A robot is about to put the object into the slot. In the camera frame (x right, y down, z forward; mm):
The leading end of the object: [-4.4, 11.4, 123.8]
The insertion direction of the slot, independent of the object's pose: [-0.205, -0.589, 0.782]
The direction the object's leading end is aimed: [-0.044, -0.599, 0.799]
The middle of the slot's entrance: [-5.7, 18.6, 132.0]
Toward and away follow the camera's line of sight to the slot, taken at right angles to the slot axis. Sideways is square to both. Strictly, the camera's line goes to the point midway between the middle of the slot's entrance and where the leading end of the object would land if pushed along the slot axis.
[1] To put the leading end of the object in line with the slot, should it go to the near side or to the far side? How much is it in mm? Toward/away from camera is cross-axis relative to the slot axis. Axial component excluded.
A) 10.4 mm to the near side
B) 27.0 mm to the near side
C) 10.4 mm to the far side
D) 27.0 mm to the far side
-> C

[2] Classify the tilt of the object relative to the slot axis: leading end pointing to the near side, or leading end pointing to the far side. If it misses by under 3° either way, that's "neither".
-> neither

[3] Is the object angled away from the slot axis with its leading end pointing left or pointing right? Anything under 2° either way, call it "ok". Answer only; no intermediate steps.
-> right

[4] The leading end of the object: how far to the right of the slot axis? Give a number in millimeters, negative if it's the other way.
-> 2.4
